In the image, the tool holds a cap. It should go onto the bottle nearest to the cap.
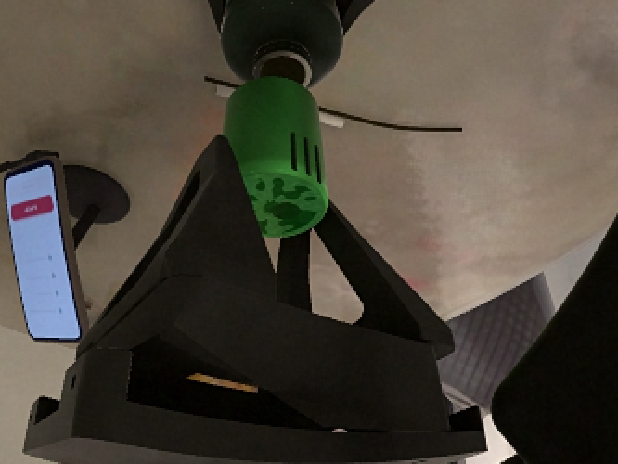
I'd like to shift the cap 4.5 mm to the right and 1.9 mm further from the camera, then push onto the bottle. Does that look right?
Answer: Yes. It's already straight, so go ahead.
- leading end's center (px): [271, 114]
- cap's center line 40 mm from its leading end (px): [271, 195]
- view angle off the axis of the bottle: 36 degrees
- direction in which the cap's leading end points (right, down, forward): [0.05, -0.76, 0.65]
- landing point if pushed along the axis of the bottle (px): [272, 72]
